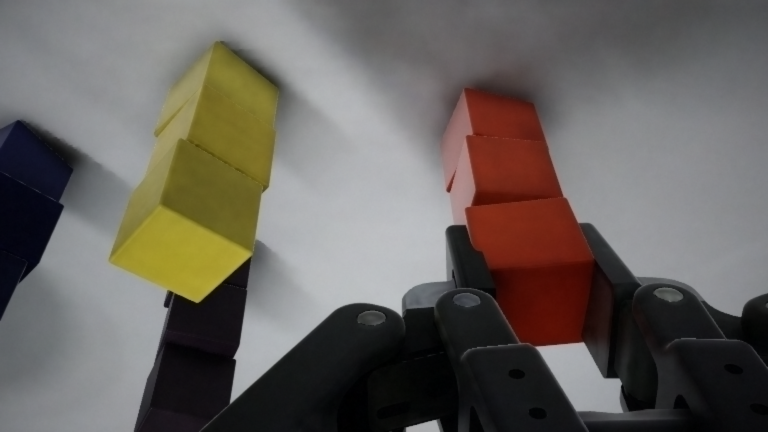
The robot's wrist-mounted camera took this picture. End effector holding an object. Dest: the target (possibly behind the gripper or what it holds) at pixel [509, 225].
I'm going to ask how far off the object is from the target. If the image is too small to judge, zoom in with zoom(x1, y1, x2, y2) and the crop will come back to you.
zoom(350, 20, 650, 320)
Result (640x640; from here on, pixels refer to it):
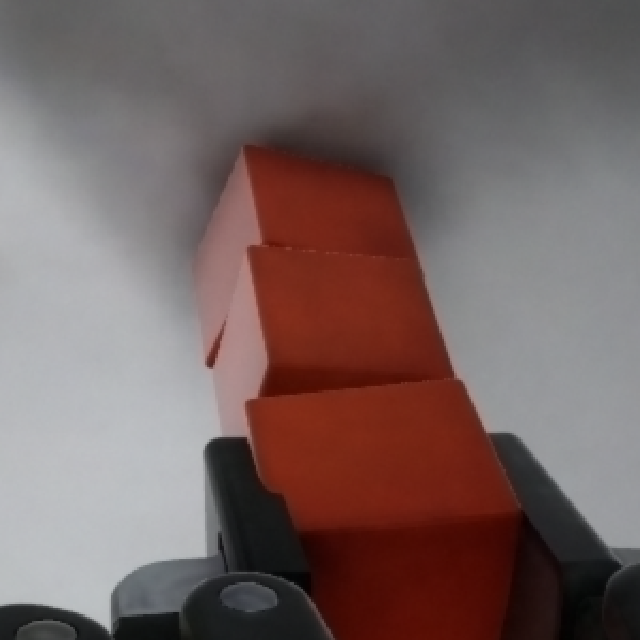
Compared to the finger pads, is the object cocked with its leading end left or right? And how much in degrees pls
0°
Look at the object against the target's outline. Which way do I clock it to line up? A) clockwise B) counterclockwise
A
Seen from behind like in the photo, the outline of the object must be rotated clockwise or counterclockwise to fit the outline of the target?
clockwise
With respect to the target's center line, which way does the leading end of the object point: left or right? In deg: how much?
left, 2°
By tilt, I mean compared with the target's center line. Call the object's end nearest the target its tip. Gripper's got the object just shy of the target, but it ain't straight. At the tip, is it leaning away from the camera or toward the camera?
Away
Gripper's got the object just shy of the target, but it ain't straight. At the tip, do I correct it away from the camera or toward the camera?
Toward
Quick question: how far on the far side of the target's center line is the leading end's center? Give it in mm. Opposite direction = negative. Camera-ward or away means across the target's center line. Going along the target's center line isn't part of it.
-12.8
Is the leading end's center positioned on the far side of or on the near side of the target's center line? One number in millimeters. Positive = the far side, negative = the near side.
-12.8
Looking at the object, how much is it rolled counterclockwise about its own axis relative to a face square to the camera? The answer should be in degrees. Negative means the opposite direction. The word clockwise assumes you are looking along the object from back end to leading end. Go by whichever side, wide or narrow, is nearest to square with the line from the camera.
-14
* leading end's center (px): [351, 473]
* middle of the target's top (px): [339, 438]
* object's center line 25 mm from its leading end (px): [394, 612]
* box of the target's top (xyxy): [227, 361, 460, 507]
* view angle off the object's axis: 38°
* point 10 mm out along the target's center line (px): [352, 492]
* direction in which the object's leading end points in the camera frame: [-0.02, -0.56, 0.83]
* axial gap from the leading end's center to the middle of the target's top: 18.2 mm
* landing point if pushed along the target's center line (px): [327, 371]
